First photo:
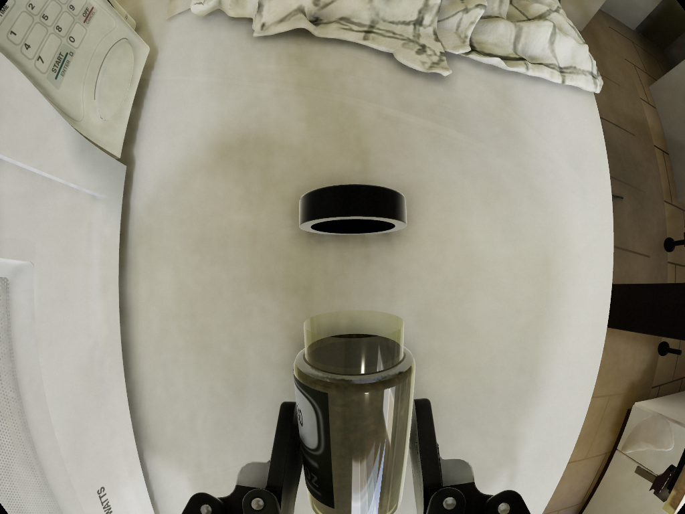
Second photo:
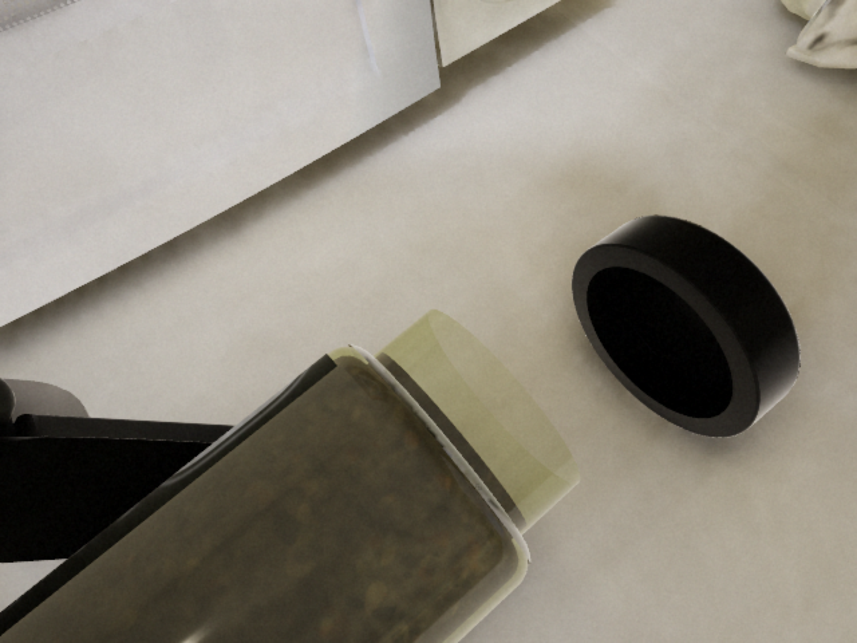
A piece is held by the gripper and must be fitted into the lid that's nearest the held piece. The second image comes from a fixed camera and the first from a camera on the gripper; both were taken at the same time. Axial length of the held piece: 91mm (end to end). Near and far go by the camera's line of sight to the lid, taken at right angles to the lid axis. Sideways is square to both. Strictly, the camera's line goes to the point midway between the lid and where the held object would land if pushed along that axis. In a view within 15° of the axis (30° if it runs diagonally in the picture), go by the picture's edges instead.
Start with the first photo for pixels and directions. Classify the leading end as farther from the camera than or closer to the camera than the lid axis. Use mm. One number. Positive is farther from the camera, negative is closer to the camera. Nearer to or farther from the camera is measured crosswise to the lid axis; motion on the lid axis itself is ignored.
-18.9
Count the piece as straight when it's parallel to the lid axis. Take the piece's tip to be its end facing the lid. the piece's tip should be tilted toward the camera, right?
no
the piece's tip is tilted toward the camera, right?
yes
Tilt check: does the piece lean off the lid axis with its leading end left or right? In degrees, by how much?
0 deg
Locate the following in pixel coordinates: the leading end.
[353, 321]
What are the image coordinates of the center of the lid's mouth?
[352, 227]
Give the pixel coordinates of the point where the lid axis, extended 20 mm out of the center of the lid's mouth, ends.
[353, 275]
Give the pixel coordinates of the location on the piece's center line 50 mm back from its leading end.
[355, 437]
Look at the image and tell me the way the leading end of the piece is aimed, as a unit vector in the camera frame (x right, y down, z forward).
[-0.02, -1.00, -0.05]
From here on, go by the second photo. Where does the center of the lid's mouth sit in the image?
[652, 344]
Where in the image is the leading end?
[498, 396]
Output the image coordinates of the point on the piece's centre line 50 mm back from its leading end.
[236, 622]
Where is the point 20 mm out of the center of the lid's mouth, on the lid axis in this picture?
[576, 403]
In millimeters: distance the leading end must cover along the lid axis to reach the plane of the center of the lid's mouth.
36.0 mm
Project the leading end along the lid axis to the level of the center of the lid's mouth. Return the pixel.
[660, 275]
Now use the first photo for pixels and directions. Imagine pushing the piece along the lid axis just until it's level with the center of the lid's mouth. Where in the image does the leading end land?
[352, 218]
